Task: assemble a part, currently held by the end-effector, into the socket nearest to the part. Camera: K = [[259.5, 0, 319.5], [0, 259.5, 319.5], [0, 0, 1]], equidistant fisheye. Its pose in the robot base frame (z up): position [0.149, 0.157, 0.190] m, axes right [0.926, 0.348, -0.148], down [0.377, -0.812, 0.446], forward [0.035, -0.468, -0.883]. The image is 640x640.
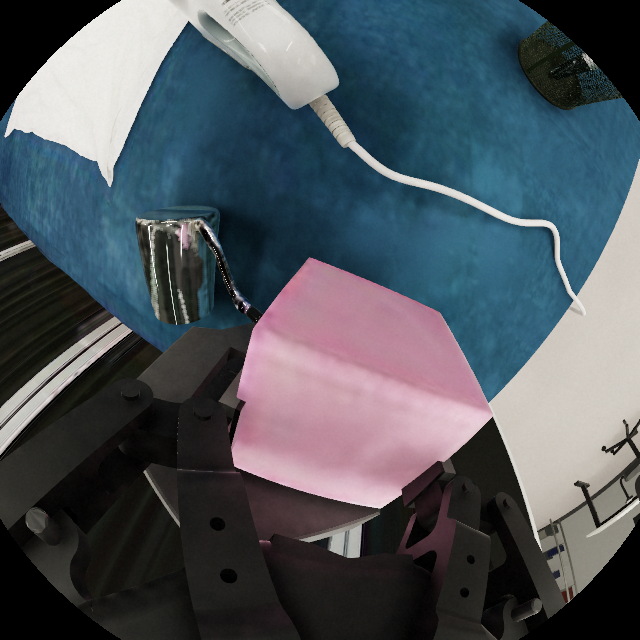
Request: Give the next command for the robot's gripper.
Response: Move the part 28.3 mm left. Then push it straight in.
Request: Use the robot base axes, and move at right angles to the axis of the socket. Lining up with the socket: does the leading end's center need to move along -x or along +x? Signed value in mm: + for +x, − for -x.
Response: -28.1
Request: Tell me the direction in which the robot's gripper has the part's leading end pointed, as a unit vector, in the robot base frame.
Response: [0.00, -1.00, -0.01]
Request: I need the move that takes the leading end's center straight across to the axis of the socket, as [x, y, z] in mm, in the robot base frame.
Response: [-28.1, 0.0, -3.0]
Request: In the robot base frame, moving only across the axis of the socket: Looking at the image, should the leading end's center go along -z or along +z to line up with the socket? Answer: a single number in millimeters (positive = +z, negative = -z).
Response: -3.0
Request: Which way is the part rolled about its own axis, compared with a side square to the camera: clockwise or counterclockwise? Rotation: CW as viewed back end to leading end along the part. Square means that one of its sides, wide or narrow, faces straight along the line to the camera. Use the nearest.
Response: counterclockwise
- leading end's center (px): (317, 431)
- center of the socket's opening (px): (264, 410)
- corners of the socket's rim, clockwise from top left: (229, 346), (336, 390), (320, 493), (166, 430)
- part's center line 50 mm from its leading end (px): (363, 357)
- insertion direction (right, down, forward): [-0.35, 0.81, 0.47]
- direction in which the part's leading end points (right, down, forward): [-0.34, 0.81, 0.47]
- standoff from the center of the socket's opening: 2.7 mm
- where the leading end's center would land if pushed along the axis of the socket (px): (316, 434)
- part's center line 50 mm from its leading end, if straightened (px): (363, 357)
